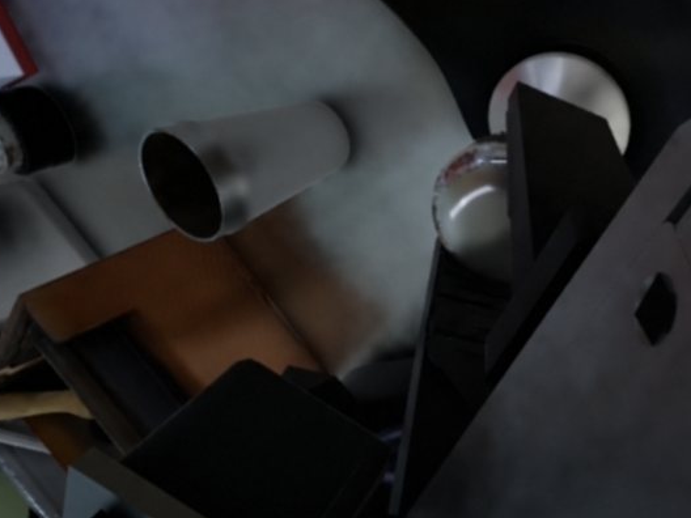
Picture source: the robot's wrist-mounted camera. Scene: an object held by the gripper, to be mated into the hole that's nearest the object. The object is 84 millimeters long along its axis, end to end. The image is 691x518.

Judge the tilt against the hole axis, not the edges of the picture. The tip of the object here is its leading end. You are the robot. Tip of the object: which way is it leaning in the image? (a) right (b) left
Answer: b
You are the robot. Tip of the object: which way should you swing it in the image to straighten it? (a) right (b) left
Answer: a
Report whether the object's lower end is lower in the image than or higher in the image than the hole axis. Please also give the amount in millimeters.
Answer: 0.4 mm higher
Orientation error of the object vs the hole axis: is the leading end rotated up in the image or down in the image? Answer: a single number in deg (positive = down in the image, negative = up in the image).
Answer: -2
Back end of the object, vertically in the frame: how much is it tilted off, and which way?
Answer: 2°, down
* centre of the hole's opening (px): [568, 116]
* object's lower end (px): [560, 121]
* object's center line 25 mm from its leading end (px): [547, 143]
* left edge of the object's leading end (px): [492, 119]
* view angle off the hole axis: 29°
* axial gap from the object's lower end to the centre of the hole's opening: 9.0 mm
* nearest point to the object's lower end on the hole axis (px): [560, 122]
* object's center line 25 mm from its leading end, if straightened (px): [531, 140]
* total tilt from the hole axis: 14°
